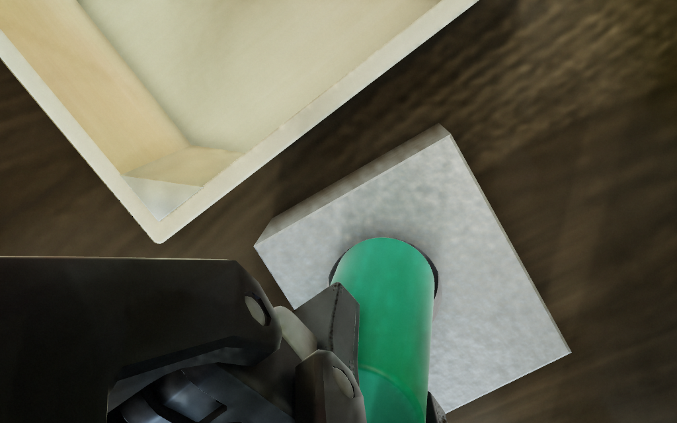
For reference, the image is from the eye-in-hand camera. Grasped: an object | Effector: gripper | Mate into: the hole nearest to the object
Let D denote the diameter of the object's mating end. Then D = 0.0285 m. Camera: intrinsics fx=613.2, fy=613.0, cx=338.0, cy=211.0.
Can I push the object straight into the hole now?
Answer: No. Swing the object's rear end 7.7 deg right and 6.8 deg towards the camera, pivoting on its leading end. Move the object 4.7 mm away from the camera. Then slide it straight in.
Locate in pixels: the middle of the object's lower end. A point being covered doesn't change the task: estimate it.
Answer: (384, 282)
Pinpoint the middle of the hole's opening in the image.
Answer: (383, 293)
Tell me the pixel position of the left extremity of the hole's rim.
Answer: (325, 295)
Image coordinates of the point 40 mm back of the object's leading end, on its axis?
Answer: (364, 362)
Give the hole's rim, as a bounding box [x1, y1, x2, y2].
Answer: [326, 237, 441, 347]
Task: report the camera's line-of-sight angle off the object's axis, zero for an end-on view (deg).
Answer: 27.8 deg
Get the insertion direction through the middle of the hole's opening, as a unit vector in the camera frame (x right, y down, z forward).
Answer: [0.06, -0.23, 0.97]
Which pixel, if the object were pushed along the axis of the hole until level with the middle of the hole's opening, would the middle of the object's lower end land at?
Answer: (384, 278)
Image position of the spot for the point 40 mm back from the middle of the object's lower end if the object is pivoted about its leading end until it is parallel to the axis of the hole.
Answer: (387, 343)
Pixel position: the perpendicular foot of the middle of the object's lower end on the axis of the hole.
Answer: (383, 297)
